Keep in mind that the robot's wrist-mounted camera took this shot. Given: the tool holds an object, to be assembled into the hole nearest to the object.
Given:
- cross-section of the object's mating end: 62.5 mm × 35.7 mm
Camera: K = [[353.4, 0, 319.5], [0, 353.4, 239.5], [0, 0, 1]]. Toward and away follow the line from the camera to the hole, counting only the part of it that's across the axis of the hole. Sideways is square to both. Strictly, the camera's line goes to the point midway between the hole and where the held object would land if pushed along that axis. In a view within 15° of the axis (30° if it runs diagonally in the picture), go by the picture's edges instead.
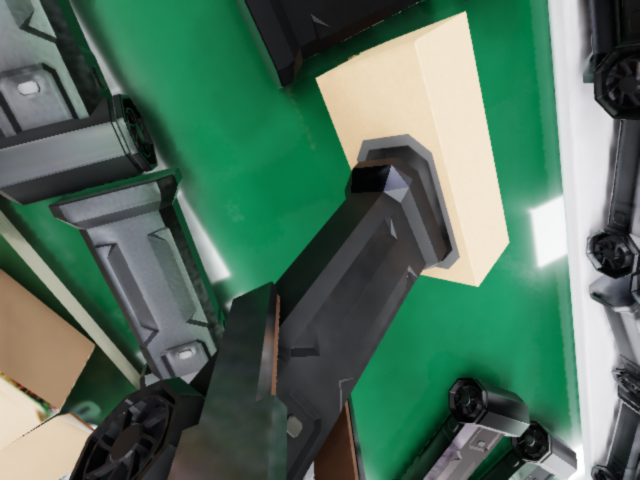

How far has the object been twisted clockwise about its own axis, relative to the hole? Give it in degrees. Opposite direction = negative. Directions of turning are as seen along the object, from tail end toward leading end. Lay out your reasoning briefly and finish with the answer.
Across its leading end, its midline runs from (371, 212) to (434, 212)
Matched to the hole, that would run from (372, 212) to (434, 212)
So it's rolled about 1° clockwise
So: 1
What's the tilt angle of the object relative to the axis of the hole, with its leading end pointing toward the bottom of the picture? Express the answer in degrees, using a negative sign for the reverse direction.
-8
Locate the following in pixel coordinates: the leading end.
(400, 212)
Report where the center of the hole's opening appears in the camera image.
(407, 207)
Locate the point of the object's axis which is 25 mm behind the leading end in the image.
(376, 246)
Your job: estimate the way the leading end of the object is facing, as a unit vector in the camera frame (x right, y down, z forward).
[0.55, -0.67, 0.49]
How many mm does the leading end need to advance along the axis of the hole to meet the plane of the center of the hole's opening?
5.2 mm
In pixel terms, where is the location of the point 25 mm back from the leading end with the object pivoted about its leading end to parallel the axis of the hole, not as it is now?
(370, 241)
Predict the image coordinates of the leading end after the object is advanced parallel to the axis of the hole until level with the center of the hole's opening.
(406, 206)
